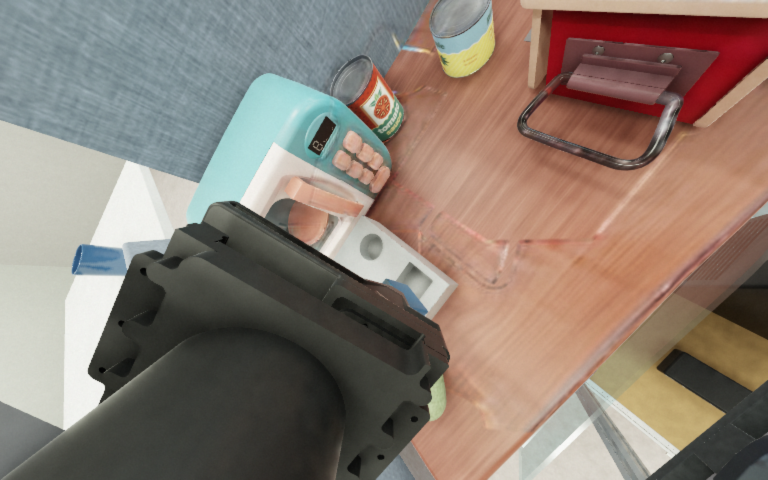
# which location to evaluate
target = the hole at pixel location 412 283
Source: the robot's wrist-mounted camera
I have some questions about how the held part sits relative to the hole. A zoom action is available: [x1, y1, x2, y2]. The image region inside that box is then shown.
[340, 220, 500, 380]
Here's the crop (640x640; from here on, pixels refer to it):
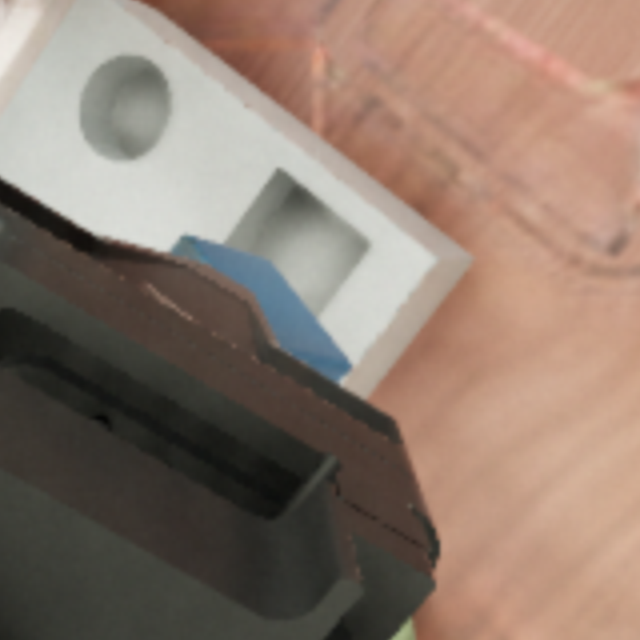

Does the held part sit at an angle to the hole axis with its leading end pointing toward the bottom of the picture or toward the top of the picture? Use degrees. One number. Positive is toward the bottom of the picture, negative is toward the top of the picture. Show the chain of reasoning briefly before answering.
Leading end at (263, 361)
10 mm back along its center line: (236, 356)
If it were straight, that would be at (243, 365)
The difference has a component of 9.7 px toward the top of the picture
At about 5.17 px/mm, that's 9.7 / 5.17 = 1.9 mm
Its rear end leans asin(1.9 / 10) = 11° that way, so its leading end points toward the bottom of the picture
=> 11

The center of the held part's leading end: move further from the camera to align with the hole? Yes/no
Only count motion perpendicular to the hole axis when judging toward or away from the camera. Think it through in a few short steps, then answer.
Leading end at (263, 361), hole at (288, 252)
Gap along the axis ≈ 37.0 mm
Pushed straight in, it lands at (325, 346)
Its miss has a component of 24.2 px nearer to the camera
Scale that way ≈ 3.75 px/mm
Offset = 24.2 / 3.75 = 6.5 mm
=> Yes

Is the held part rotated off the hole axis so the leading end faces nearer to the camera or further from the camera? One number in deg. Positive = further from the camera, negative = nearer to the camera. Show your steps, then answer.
If it were straight, the held part would be seen about 25° from end-on
It's seen about 34° from end-on
Its rear end leans 34 - 25 = 9° further from the camera, so its leading end points nearer to the camera
=> -9
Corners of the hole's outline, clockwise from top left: (278, 165), (373, 243), (298, 344), (210, 261)
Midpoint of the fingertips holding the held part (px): (171, 353)
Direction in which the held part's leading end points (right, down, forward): [0.62, 0.31, 0.72]
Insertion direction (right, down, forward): [0.49, 0.17, 0.86]
